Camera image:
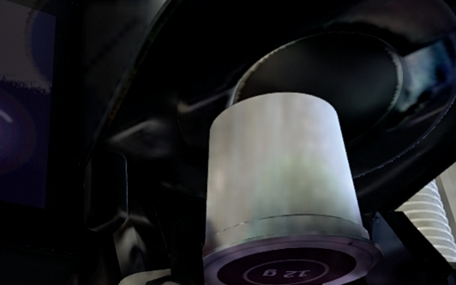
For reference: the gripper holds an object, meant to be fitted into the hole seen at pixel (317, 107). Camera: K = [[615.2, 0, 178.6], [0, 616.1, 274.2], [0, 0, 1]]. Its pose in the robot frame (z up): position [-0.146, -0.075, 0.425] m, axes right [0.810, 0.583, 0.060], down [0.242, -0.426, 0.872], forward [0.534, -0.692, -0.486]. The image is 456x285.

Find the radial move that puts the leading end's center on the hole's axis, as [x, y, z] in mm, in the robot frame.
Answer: [13.2, 7.5, 0.0]
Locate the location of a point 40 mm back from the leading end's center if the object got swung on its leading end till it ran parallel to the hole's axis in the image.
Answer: (293, 243)
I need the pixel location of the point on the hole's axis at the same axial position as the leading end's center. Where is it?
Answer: (322, 128)
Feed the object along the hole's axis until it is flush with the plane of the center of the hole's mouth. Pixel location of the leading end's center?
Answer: (268, 106)
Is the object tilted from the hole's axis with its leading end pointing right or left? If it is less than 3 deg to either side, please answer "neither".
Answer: Right
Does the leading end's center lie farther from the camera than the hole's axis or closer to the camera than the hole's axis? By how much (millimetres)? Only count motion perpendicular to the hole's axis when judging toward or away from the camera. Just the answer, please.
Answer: Closer, 6.0 mm
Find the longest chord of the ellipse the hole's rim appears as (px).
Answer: 189 px
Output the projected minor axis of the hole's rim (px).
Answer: 124 px
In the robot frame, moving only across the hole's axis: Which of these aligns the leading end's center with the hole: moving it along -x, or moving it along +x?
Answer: +x
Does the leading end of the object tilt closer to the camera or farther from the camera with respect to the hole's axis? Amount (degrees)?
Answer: Closer, 11 deg
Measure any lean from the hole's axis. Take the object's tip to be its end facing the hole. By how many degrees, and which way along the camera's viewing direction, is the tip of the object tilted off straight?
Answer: 11° toward the camera
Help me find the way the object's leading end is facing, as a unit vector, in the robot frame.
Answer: [-0.10, 0.17, -0.98]
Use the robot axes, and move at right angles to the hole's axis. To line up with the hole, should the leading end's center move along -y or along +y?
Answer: +y
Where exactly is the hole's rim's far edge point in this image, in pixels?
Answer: (326, 162)
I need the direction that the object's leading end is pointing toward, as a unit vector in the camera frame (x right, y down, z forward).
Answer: [-0.04, -0.95, 0.30]
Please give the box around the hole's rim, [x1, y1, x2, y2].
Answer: [227, 33, 411, 165]
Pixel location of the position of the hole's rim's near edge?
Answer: (306, 37)
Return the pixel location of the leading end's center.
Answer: (272, 126)
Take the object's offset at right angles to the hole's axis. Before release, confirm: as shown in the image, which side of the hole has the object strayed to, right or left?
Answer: Left
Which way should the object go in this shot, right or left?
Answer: It should go right.
